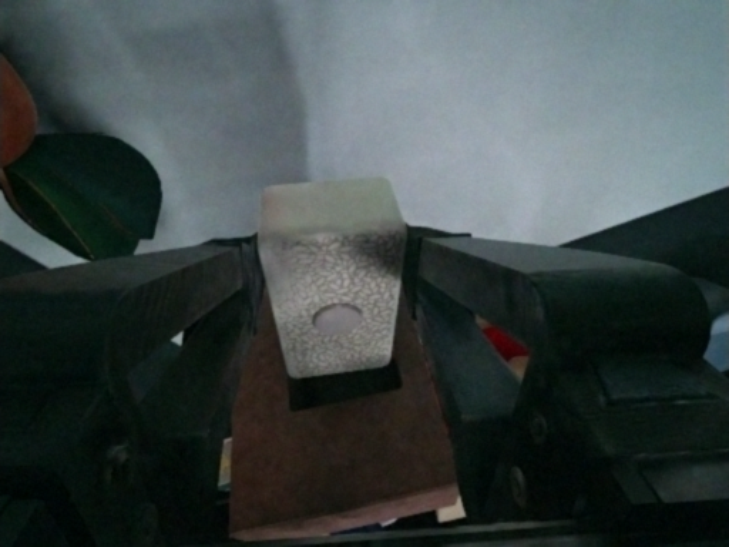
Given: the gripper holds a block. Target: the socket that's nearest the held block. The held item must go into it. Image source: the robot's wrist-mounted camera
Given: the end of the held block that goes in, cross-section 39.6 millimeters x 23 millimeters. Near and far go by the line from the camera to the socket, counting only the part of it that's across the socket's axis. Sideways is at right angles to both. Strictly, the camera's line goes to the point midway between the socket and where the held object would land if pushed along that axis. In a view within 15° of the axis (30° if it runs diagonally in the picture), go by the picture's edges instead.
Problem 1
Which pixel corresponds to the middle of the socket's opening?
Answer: [341, 366]

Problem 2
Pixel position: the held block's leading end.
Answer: [337, 348]

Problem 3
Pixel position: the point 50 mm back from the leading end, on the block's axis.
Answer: [329, 261]

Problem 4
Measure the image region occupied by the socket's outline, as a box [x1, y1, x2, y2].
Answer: [285, 325, 403, 412]

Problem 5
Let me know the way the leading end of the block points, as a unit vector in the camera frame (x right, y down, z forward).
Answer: [0.00, 0.67, 0.74]

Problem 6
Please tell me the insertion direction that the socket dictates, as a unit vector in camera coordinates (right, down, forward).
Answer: [0.12, 0.60, 0.79]

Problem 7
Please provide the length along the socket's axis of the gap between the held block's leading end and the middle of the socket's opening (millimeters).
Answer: 5.6 mm

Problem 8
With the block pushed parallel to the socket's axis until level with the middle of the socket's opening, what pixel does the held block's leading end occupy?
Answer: [339, 354]

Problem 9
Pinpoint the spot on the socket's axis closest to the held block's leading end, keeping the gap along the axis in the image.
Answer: [339, 360]

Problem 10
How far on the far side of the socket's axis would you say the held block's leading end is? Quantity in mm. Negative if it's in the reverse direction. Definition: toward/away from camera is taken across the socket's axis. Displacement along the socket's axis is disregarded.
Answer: 5.5

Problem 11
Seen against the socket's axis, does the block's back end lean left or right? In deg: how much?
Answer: right, 8 degrees

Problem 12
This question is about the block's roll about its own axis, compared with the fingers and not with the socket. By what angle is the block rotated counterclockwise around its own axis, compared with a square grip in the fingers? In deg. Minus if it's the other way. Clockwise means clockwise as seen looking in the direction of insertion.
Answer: 5

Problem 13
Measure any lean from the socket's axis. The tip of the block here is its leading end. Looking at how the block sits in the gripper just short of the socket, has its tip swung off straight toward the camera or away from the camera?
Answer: Its tip has swung 2° toward the camera.
